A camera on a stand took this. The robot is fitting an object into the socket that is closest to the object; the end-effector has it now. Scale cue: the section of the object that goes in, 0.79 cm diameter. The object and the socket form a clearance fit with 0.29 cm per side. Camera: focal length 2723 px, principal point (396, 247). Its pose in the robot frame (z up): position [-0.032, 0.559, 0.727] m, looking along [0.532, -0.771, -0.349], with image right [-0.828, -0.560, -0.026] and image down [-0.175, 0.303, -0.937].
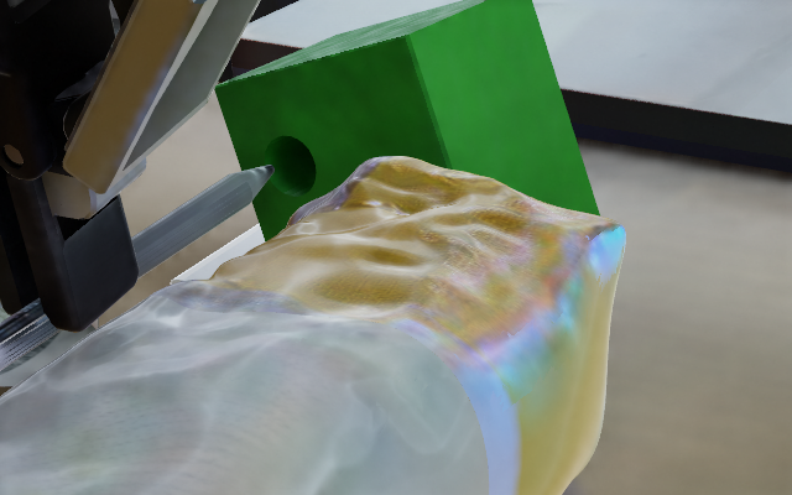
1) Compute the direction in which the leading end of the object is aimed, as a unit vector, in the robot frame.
[0.00, -0.99, 0.12]

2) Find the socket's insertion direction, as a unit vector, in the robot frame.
[0.00, -1.00, 0.00]

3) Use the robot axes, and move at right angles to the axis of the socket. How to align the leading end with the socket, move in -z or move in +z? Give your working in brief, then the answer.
Move down in the image ≈ 1.2 mm, along [-0.49, 0.00, -0.87]
Move away from the camera ≈ 1.1 mm, along [0.87, 0.00, -0.49]
z: 1.2 × -0.87 + 1.1 × -0.49 = -1.6 mm
Answer: -z

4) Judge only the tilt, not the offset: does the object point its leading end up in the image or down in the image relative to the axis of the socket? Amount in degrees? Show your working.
Leading end at (270, 168)
50 mm back along its center line: (124, 266)
If it were straight, that would be at (121, 239)
The difference has a component of 26.1 px down in the image
At about 5.03 px/mm, that's 26.1 / 5.03 = 5.2 mm
Its back end leans asin(5.2 / 50) = 6° that way, so its leading end points up in the image
Answer: Up, 6°

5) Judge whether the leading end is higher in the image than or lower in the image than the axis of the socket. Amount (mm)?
Higher, 1.2 mm

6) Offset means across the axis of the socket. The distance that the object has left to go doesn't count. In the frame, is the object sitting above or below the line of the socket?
Above

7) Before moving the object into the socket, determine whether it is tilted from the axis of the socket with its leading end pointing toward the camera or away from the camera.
Toward
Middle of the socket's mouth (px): (290, 166)
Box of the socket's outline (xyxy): [264, 135, 316, 196]
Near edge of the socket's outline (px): (312, 155)
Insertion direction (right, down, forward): [0.56, -0.30, 0.77]
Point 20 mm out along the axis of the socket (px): (233, 192)
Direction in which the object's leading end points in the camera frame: [0.55, -0.41, 0.73]
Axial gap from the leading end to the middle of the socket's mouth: 7.3 mm
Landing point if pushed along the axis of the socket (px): (291, 159)
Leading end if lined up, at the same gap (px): (269, 175)
